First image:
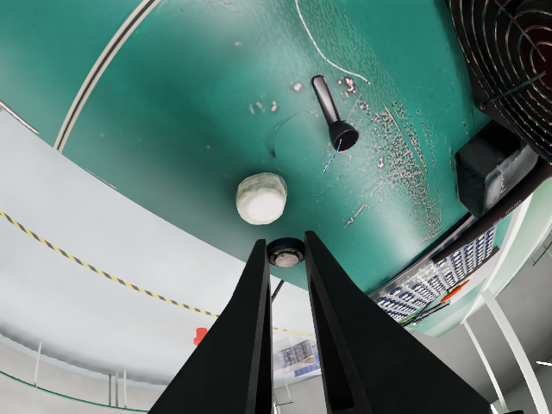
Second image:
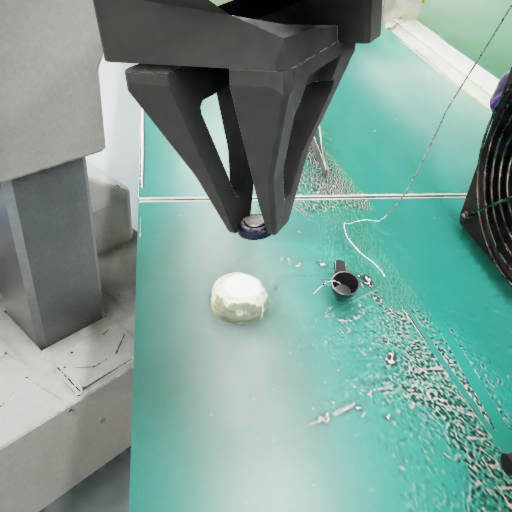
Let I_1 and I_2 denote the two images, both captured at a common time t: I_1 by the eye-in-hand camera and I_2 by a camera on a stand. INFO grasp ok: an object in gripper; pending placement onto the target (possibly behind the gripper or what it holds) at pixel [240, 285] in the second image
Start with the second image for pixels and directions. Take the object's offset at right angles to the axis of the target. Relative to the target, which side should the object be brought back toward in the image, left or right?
Left
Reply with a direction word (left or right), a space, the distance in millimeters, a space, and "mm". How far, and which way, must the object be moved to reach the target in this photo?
left 5 mm
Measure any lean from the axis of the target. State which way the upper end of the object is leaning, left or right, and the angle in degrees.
Left, 9 degrees
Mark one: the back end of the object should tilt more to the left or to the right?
right
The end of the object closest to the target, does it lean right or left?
It leans right.
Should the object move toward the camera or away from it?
toward
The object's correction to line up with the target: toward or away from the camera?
Toward
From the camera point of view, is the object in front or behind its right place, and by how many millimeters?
Behind, 2 mm
